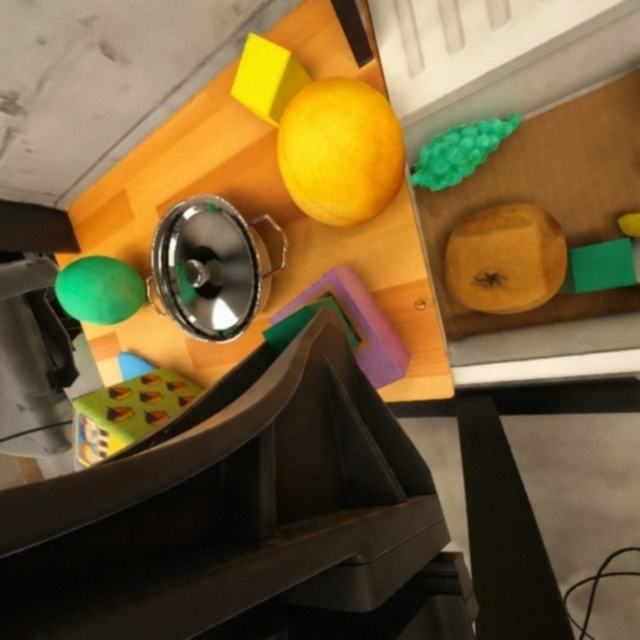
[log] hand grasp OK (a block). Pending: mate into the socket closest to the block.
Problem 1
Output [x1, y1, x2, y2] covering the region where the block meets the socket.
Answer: [260, 250, 440, 430]
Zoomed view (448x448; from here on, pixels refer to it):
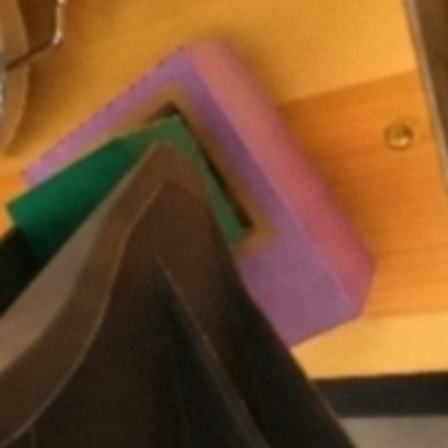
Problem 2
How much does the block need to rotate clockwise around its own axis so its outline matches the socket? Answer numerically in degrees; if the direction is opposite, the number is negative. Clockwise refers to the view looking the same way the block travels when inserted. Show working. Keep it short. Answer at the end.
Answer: Across its leading end, its midline runs from (125, 144) to (189, 260)
Matched to the socket, that would run from (121, 146) to (194, 258)
So it's rolled about 5° clockwise
=> -5
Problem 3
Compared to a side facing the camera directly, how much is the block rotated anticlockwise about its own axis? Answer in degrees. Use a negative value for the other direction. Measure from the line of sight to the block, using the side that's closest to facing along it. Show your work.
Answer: Across its leading end, its midline runs from (125, 144) to (189, 260)
Square to the camera, that would run from (121, 146) to (194, 258)
So it's rolled about 5° clockwise
=> -5
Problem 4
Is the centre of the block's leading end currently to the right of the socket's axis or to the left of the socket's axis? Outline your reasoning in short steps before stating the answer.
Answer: Leading end at (157, 202), socket at (157, 203)
Gap along the axis ≈ 8.1 mm
Pushed straight in, it lands at (171, 193)
Its miss has a component of 14.7 px to the right
Scale that way ≈ 4.01 px/mm
Offset = 14.7 / 4.01 = 3.7 mm
=> Right
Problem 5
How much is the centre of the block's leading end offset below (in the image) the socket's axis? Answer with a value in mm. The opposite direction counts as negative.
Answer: -2.7
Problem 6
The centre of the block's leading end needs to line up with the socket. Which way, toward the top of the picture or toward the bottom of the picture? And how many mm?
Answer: 2.7 mm down
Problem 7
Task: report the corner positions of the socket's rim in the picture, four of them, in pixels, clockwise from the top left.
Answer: (66, 177), (172, 99), (259, 231), (143, 297)
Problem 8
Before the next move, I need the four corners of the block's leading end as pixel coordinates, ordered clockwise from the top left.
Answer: (77, 172), (178, 112), (245, 234), (138, 283)
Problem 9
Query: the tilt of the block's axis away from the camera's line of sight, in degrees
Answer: 28
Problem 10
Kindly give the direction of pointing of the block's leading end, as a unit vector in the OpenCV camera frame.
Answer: [0.41, -0.22, 0.89]
